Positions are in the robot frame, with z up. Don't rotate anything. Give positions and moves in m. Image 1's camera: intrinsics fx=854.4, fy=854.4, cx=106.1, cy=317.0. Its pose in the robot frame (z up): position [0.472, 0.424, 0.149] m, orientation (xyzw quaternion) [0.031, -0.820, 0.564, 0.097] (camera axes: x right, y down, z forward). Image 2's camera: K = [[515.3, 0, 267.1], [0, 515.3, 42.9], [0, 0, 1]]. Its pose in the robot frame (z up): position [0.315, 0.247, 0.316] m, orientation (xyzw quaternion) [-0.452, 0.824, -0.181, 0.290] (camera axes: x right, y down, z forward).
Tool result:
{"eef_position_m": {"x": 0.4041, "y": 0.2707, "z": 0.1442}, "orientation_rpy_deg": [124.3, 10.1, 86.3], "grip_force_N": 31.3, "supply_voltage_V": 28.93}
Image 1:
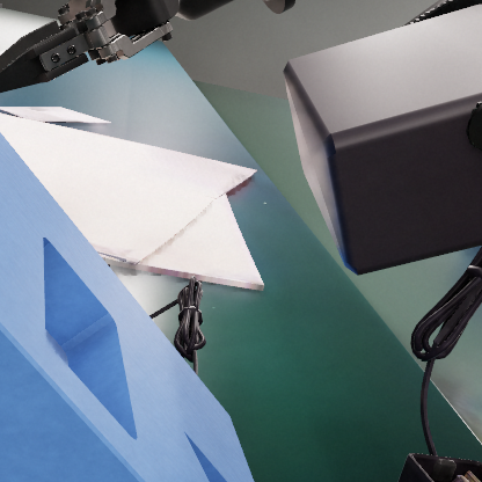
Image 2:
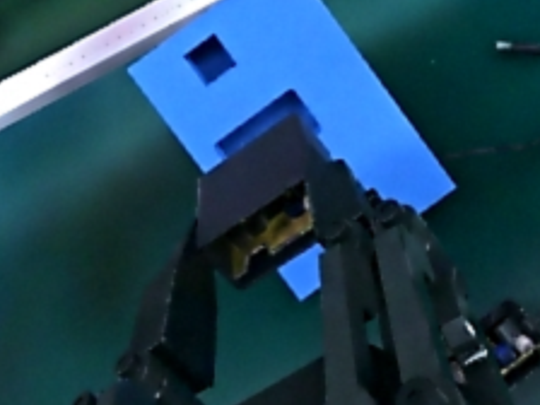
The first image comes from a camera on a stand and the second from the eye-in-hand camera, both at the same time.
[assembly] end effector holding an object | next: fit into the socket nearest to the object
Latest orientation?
[124.3, 10.1, 86.3]
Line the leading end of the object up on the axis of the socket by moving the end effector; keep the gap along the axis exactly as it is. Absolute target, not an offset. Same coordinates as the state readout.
{"x": 0.4021, "y": 0.2691, "z": 0.1425}
